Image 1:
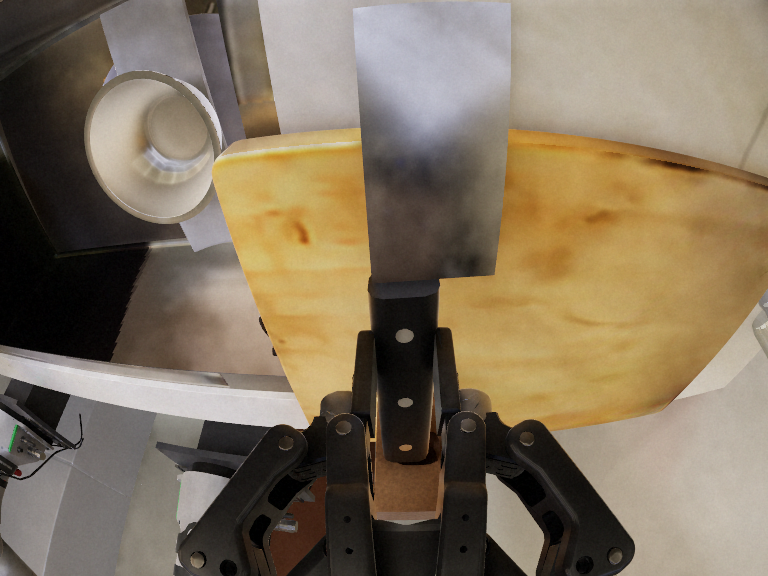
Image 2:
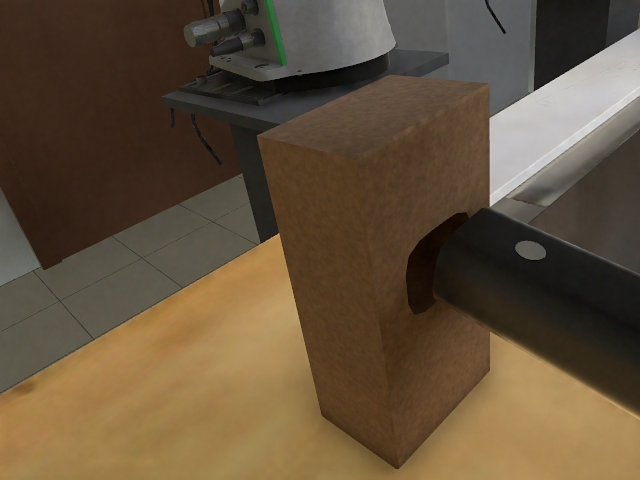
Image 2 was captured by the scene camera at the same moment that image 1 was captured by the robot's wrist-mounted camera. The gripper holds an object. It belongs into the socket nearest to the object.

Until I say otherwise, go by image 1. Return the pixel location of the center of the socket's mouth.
(416, 447)
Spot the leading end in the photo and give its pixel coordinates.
(405, 447)
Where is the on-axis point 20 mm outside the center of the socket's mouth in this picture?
(416, 435)
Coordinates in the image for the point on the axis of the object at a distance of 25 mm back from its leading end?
(404, 424)
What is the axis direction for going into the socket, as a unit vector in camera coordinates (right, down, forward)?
[0.06, 0.71, 0.70]
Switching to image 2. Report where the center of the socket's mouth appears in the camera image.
(440, 262)
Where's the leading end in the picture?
(459, 251)
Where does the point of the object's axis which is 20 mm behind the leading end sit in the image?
(530, 286)
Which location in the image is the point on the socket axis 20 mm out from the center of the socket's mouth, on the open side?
(512, 288)
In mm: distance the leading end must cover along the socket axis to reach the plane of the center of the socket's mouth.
1.5 mm
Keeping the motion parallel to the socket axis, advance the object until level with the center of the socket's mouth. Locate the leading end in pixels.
(454, 249)
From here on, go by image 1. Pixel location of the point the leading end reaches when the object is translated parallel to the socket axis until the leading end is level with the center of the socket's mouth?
(405, 448)
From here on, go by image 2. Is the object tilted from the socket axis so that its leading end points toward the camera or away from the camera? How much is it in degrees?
7° toward
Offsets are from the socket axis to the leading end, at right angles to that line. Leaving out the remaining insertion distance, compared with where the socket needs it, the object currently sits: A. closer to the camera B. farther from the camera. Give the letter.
B
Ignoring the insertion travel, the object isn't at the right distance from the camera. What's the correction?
Bring it closer to the camera.
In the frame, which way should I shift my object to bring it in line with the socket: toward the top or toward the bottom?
bottom
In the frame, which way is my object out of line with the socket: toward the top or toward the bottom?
top
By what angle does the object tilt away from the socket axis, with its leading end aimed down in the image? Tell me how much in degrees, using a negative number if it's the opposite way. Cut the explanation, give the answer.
-8
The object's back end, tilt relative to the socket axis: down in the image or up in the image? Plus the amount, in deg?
8° down
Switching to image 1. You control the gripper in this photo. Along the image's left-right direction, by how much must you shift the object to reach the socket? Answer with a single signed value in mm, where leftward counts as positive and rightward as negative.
-6.2 mm
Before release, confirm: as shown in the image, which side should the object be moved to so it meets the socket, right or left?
Right
